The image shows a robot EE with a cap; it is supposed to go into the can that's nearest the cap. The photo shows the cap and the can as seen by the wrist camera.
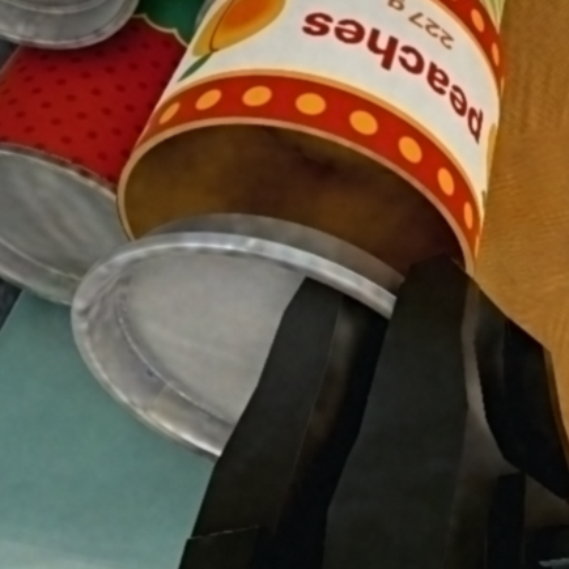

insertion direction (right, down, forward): [0.18, -0.78, 0.60]
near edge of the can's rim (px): (330, 138)
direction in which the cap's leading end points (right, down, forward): [0.21, -0.71, 0.67]

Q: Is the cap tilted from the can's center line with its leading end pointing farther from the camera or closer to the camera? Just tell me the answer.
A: farther
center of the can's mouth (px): (294, 252)

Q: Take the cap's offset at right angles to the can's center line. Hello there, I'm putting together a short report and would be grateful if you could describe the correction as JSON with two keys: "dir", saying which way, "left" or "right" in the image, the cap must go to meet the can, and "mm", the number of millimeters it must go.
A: {"dir": "left", "mm": 3.7}
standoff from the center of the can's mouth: 18.5 mm
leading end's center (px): (287, 344)
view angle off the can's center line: 55 degrees

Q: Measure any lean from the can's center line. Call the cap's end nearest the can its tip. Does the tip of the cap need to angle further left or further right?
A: Further left

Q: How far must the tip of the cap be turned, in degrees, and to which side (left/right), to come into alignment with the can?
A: 3 degrees, left
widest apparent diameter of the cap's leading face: 363 px
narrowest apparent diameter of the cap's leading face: 204 px
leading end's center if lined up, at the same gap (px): (265, 337)
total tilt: 6 degrees
